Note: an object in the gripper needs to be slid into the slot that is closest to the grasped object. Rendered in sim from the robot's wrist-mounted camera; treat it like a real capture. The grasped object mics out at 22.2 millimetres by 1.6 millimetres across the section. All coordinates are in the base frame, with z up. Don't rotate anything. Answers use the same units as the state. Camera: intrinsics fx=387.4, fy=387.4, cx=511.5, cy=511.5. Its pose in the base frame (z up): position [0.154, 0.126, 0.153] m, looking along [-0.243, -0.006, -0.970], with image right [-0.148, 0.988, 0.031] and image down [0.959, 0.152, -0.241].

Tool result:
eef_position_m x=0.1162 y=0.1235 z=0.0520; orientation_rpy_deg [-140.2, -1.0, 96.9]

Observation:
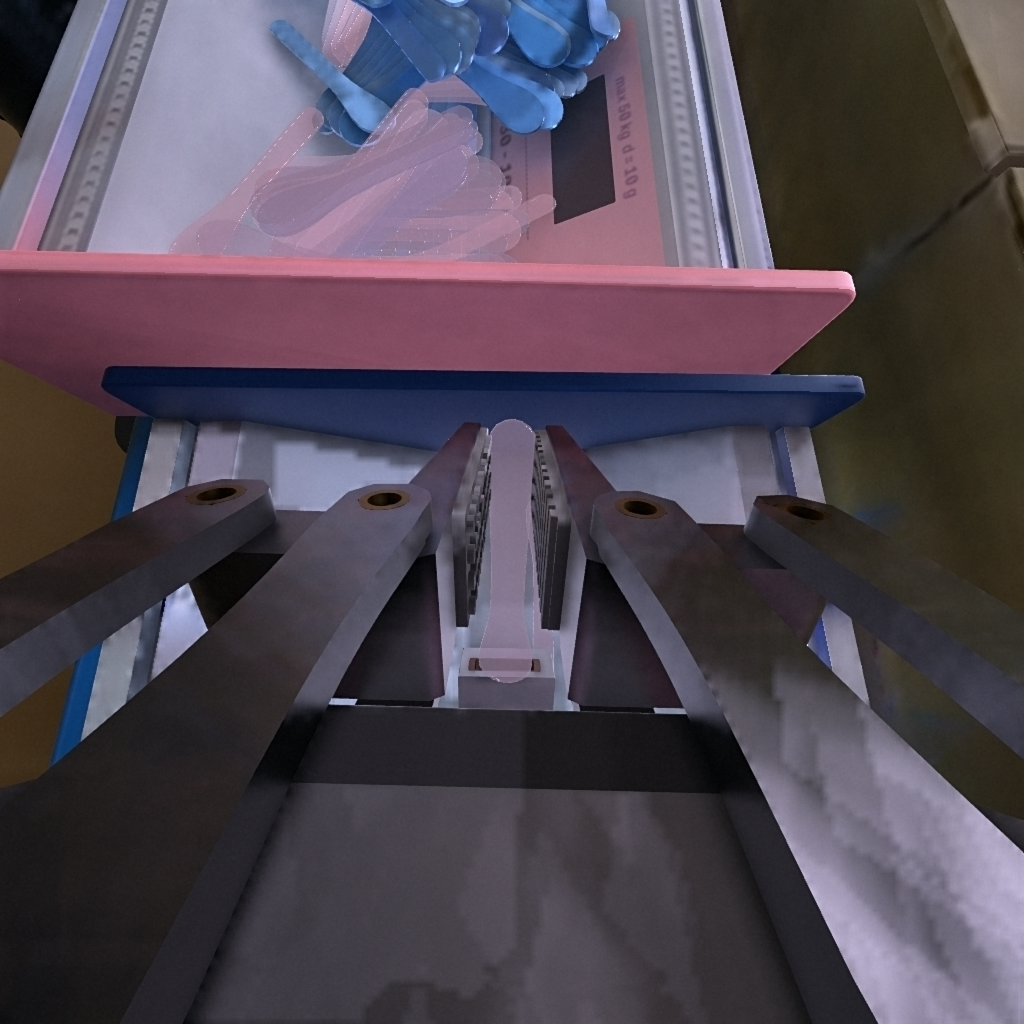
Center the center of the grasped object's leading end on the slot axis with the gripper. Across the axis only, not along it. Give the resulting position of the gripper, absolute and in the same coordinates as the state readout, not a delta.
x=0.1096 y=0.1227 z=0.0415
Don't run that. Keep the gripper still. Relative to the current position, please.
x=0.0000 y=0.0000 z=0.0000
